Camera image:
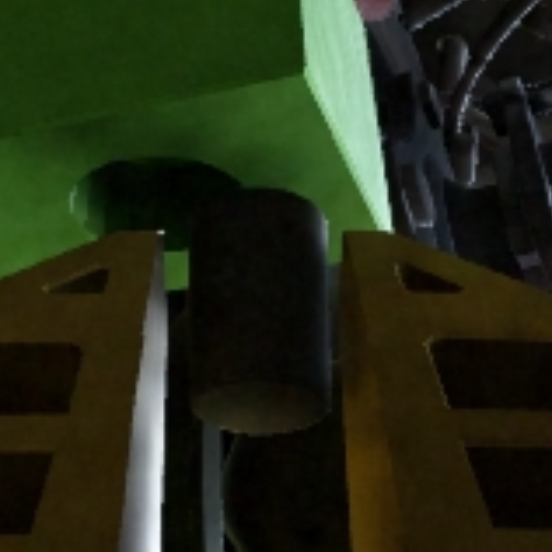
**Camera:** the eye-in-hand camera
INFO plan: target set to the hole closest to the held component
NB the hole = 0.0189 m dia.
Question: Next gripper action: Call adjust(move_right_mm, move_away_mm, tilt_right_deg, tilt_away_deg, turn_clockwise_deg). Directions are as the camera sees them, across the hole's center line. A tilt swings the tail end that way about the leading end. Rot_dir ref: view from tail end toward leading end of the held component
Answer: adjust(-9.9, 2.4, 1, 1, 0)
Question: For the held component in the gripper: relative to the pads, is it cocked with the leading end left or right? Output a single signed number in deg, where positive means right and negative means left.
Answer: 0
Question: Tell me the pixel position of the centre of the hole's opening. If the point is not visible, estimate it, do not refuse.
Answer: (160, 206)
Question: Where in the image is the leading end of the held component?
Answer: (257, 222)
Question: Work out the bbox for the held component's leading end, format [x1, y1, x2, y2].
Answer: [188, 184, 325, 256]
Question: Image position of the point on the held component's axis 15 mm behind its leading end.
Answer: (259, 373)
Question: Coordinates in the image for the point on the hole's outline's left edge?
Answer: (69, 205)
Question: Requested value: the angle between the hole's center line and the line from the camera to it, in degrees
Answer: 60 deg
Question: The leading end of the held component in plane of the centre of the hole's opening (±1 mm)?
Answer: No
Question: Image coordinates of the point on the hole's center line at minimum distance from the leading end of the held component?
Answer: (159, 233)
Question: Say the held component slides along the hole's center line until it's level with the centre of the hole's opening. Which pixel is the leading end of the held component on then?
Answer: (256, 195)
